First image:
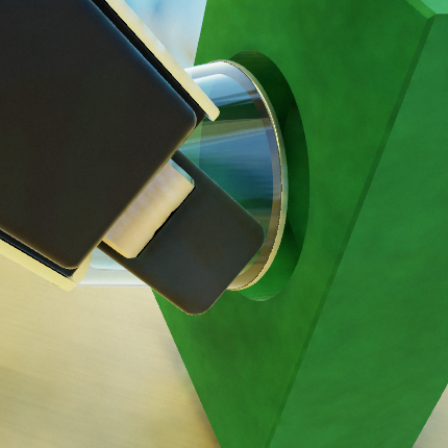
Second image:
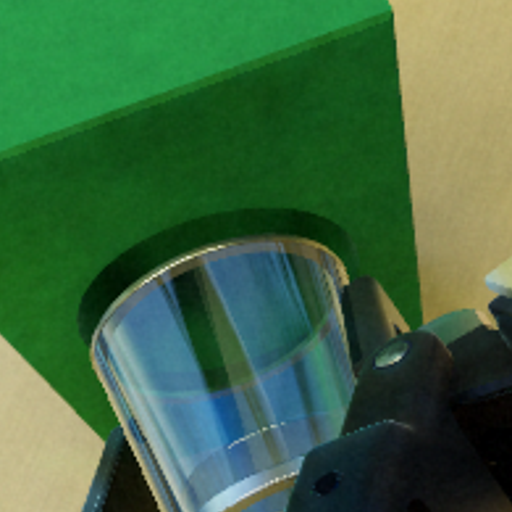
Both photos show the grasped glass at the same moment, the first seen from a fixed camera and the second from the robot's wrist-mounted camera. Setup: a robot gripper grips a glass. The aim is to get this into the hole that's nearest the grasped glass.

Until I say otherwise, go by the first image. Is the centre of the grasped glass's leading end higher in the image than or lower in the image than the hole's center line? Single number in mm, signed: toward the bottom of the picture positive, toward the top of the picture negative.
-0.5
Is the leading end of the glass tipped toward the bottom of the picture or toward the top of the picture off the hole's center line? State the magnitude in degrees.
Up, 1°
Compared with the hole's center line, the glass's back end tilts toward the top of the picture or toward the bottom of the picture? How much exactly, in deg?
Down, 1°
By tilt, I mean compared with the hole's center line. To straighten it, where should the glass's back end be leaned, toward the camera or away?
It should be leaned away from the camera.
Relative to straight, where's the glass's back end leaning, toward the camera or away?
It's leaning toward the camera.
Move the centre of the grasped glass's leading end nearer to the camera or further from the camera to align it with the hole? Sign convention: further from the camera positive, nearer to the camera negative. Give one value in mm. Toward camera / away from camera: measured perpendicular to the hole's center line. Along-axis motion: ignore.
-1.0
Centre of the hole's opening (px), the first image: [247, 177]
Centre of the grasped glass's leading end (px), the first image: [225, 176]
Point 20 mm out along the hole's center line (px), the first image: [160, 183]
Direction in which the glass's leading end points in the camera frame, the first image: [0.93, -0.11, 0.36]
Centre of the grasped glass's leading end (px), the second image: [221, 323]
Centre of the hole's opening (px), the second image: [220, 299]
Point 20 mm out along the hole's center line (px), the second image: [247, 394]
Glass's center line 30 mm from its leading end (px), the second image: [277, 467]
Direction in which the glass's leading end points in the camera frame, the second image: [-0.29, -0.75, 0.59]
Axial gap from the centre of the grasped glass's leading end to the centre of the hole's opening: 4.7 mm
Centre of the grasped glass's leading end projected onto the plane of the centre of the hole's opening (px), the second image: [215, 301]
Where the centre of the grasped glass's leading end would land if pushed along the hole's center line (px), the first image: [244, 175]
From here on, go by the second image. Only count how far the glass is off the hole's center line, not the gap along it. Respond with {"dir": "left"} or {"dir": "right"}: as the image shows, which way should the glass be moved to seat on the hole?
{"dir": "right"}
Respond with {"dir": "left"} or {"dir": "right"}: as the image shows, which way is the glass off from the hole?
{"dir": "left"}
